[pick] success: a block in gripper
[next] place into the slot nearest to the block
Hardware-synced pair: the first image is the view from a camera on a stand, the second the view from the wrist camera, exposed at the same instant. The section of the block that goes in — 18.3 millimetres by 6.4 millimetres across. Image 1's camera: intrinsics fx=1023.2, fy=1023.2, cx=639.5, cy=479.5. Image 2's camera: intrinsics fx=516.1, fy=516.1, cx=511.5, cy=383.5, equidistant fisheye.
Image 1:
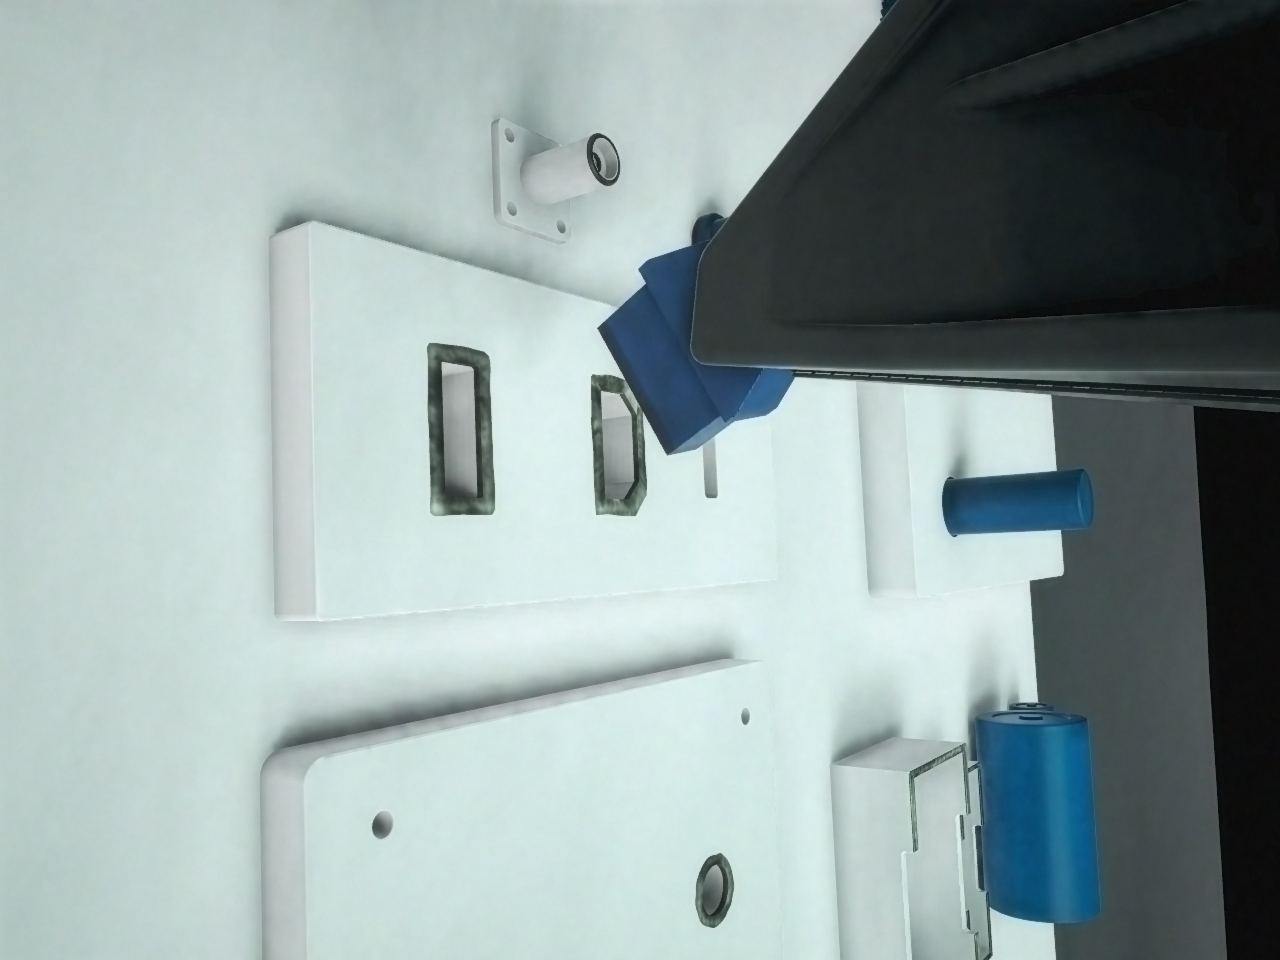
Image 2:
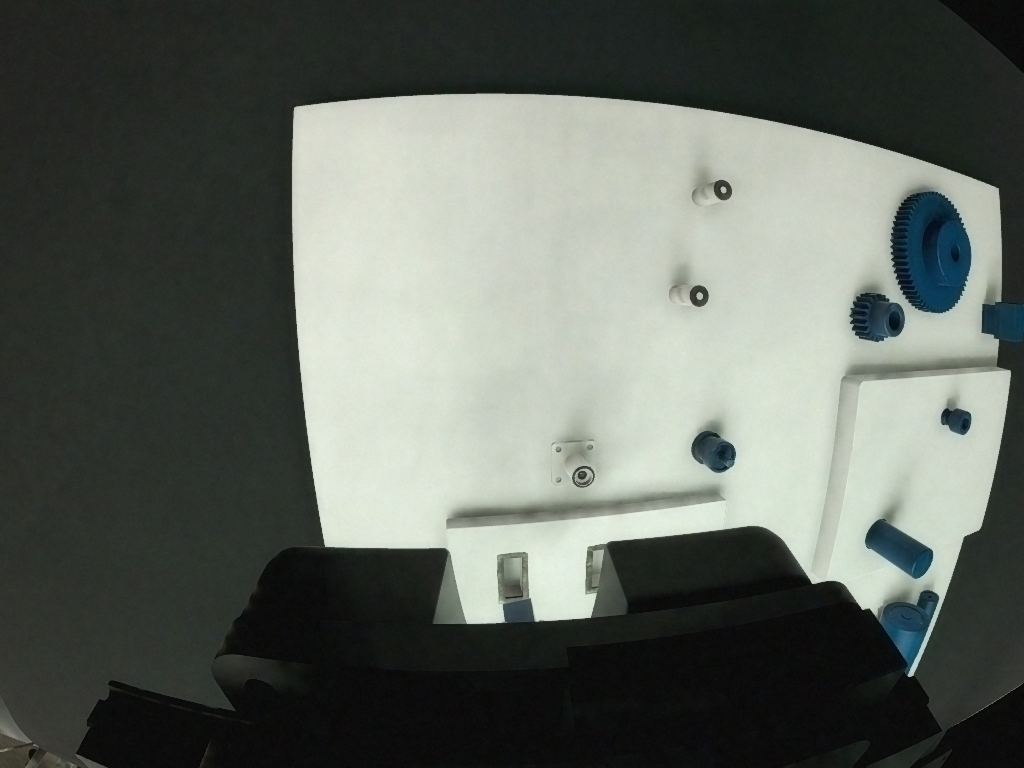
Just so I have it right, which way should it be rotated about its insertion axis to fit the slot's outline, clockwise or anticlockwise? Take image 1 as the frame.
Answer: Clockwise
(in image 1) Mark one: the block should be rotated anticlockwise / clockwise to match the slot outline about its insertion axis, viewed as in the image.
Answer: clockwise
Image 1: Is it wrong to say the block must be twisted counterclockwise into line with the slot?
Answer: Yes
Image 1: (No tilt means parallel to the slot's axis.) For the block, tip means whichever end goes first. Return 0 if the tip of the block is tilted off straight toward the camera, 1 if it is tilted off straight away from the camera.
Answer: 1
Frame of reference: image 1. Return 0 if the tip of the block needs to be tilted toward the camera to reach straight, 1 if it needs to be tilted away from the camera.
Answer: 0
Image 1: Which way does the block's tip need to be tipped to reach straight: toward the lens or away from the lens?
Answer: Toward the lens, by 2°.
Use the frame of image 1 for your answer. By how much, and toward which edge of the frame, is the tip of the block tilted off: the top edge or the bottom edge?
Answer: 25° toward the bottom edge
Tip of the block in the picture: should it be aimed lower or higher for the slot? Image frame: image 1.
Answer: higher
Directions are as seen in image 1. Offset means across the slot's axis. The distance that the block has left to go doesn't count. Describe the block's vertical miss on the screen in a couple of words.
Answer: Too far up
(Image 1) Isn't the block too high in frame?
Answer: Yes
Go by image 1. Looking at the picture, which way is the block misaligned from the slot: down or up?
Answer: Up
